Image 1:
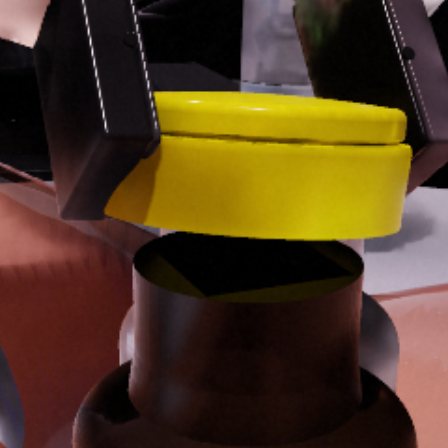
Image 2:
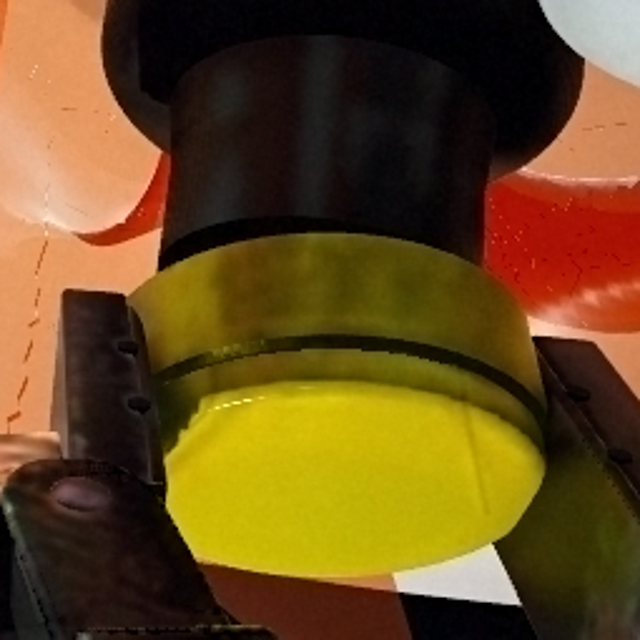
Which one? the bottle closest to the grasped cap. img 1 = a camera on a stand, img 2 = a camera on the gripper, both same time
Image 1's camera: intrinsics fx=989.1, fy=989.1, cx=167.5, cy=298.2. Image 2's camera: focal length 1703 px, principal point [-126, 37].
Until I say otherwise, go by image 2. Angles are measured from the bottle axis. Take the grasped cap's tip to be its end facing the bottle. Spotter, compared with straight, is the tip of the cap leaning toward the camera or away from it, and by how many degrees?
Away from the camera, 7°

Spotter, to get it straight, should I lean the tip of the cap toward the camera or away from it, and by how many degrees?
Toward the camera, 7°

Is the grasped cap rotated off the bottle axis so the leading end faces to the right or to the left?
left

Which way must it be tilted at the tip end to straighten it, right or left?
right
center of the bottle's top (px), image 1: [248, 259]
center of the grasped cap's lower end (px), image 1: [249, 216]
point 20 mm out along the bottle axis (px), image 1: [252, 112]
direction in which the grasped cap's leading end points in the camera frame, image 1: [-0.05, 0.98, 0.21]
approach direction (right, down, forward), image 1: [0.00, 0.93, 0.38]
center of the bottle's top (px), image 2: [316, 292]
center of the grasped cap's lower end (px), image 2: [313, 349]
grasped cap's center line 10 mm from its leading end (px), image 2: [321, 443]
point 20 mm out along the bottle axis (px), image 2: [301, 488]
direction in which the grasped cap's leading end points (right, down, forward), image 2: [0.09, -0.76, 0.65]
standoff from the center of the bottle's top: 0.6 cm
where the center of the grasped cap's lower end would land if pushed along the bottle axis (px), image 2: [317, 292]
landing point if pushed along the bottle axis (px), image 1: [248, 258]

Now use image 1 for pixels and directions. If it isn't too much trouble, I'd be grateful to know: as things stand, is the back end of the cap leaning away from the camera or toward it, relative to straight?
Away

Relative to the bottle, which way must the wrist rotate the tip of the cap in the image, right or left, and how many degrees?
Right, 2 degrees

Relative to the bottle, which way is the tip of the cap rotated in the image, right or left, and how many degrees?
Left, 2 degrees
